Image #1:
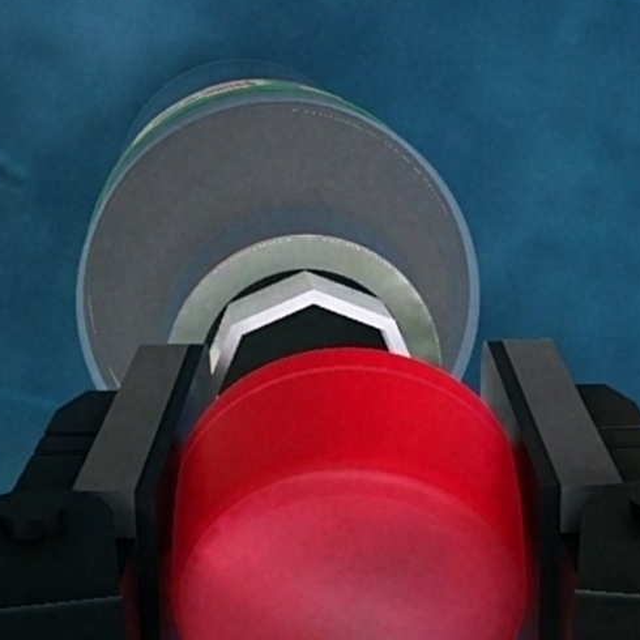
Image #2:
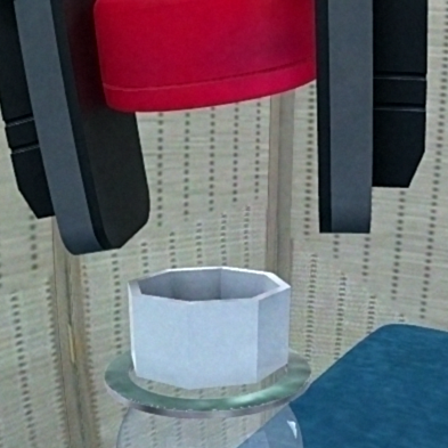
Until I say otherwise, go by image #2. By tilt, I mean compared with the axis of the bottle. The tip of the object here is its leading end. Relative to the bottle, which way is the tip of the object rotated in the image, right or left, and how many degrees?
Right, 9 degrees
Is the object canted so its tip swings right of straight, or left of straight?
Right
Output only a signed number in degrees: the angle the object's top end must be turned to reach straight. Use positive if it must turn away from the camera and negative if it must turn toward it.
19
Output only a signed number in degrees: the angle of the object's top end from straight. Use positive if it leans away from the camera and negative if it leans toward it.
-19
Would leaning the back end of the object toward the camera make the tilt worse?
Yes
